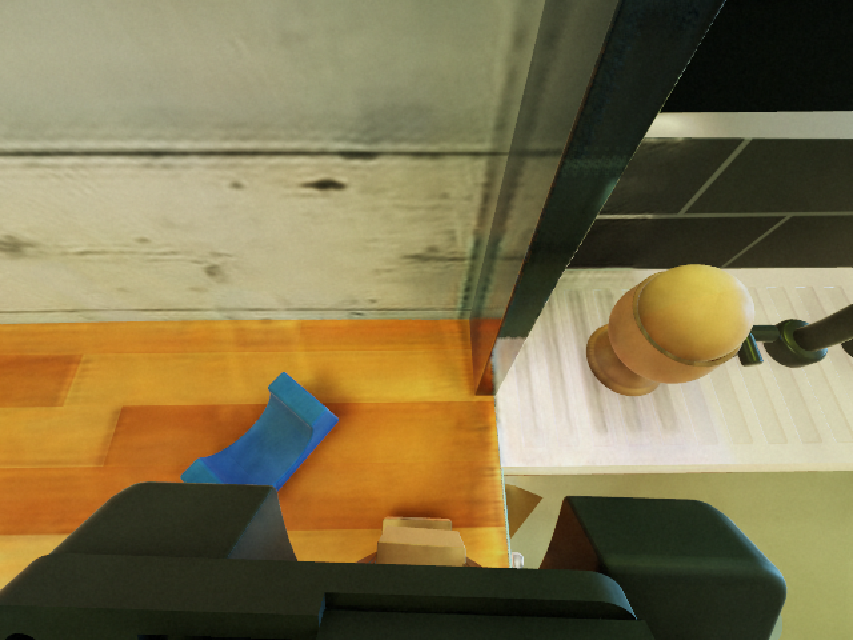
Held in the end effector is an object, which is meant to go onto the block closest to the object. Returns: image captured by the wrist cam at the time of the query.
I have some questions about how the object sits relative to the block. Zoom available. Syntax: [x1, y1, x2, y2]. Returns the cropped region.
[320, 440, 520, 640]
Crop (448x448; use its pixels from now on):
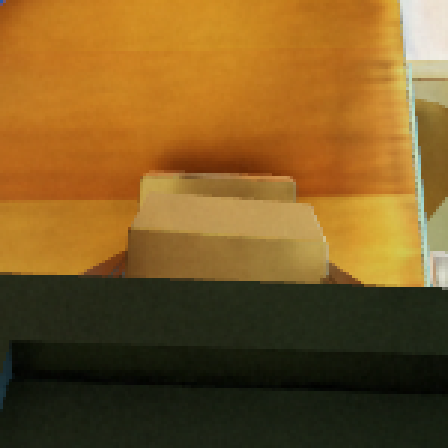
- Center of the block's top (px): (215, 265)
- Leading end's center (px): (223, 291)
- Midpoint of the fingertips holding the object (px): (216, 279)

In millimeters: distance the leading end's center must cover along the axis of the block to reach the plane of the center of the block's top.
Unclear from nearly end-on: about 1 to 21 mm. A look from the side would settle it.
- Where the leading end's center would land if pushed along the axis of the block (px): (224, 280)

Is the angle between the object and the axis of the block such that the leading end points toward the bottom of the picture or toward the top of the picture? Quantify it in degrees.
Can't tell exactly from this view: somewhere between 30° up and 1° up. I'd look again from closer, or from another side.

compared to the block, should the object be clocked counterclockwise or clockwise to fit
counterclockwise

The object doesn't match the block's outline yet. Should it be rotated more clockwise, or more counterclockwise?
It should be rotated more counterclockwise.

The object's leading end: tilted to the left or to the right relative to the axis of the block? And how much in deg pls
Can't tell exactly from this view: probably between 12° left and 16° right. I'd look again from closer, or from another side.

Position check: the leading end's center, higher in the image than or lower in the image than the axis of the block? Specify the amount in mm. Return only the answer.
2 mm lower
